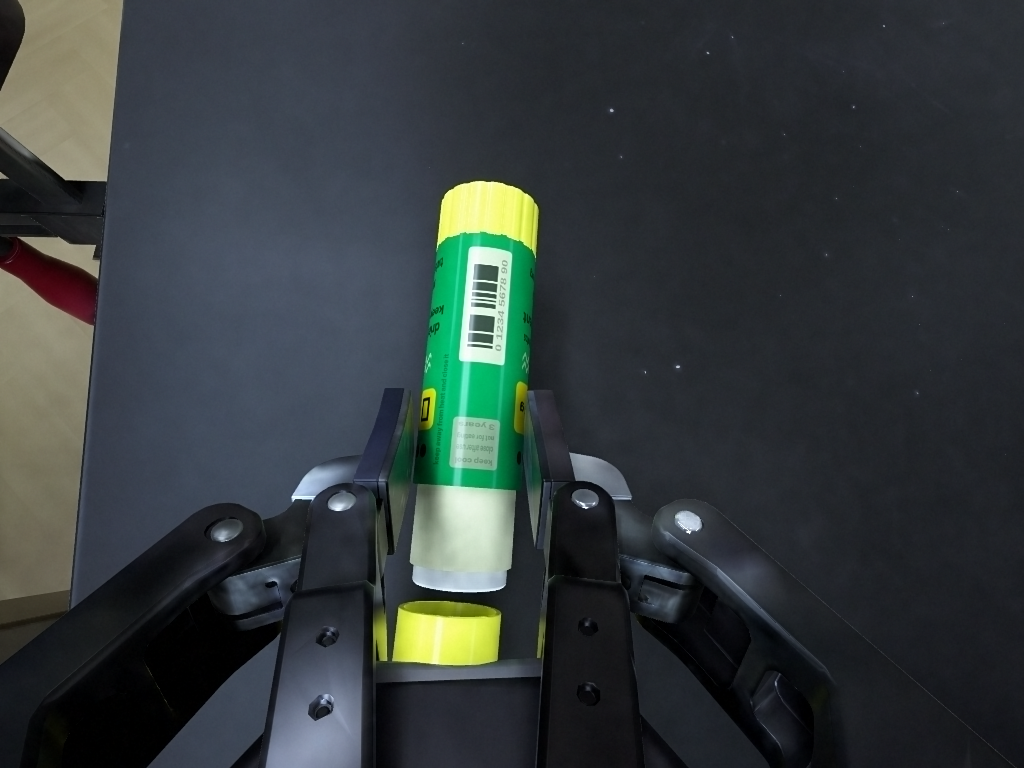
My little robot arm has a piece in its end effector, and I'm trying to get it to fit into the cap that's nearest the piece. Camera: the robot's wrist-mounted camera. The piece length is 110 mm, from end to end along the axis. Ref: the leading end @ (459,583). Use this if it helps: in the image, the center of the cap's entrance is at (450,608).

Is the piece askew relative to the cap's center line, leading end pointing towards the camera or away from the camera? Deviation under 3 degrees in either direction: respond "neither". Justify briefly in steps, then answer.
If it were straight, the piece would be seen about 84° from end-on
It's seen about 80° from end-on
Its tail end leans 84 - 80 = 4° towards the camera, so its leading end points away from the camera
So: away
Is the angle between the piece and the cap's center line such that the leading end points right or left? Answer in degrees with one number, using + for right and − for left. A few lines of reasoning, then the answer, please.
Leading end at (459,583)
50 mm back along its center line: (474,398)
If it were straight, that would be at (476,401)
The difference has a component of 2.5 px left
At about 3.46 px/mm, that's 2.5 / 3.46 = 0.7 mm
Its tail end leans asin(0.7 / 50) = 1° that way, so its leading end points right
So: +1
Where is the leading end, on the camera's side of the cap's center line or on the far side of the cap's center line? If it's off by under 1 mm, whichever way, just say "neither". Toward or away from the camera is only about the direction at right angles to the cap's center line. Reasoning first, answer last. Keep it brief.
Leading end at (459,583), cap at (450,608)
Gap along the axis ≈ 9.4 mm
Pushed straight in, it lands at (455,621)
Its miss has a component of 12.7 px towards the camera
Scale that way ≈ 0.59 px/mm
Offset = 12.7 / 0.59 = 21.5 mm
So: camera's side
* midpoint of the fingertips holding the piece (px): (470,421)
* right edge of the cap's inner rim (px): (496,611)
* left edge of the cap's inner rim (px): (403,605)
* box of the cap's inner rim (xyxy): [403, 601, 495, 616]
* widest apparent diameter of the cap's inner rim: 92 px
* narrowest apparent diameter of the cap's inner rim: 14 px
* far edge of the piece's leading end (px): (459,575)
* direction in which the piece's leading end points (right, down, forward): [-0.07, 0.98, -0.21]
